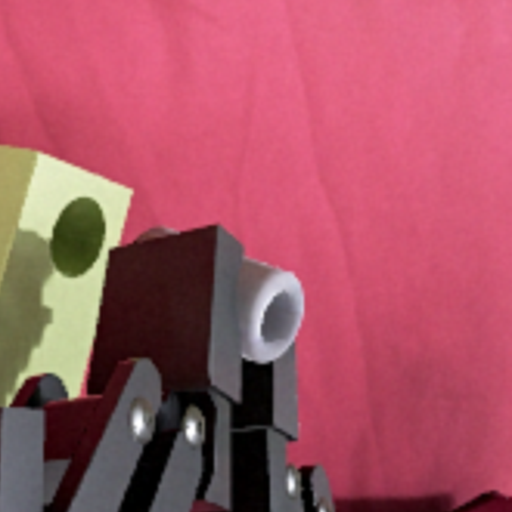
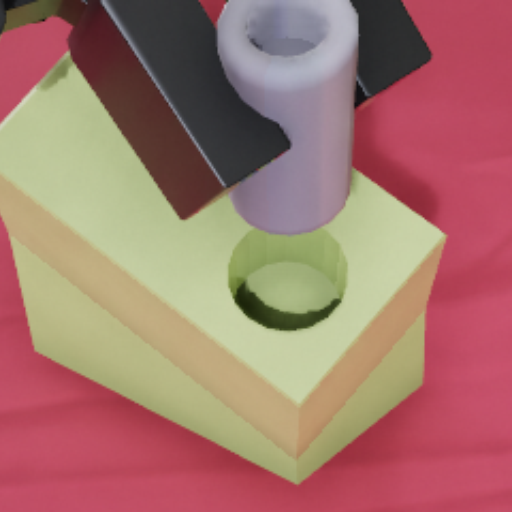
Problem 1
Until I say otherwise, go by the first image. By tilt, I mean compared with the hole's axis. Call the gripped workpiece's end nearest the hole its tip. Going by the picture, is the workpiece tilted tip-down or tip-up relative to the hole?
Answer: tip-up

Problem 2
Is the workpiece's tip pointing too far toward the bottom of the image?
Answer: No

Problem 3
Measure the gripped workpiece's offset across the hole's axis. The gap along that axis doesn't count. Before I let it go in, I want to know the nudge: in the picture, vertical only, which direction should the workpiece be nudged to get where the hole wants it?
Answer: Up

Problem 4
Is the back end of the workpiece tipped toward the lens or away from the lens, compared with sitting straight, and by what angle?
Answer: Toward the lens, 8°

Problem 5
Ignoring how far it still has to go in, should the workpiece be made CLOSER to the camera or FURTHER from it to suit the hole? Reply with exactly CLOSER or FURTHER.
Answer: FURTHER

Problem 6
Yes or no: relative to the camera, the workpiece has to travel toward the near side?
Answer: No
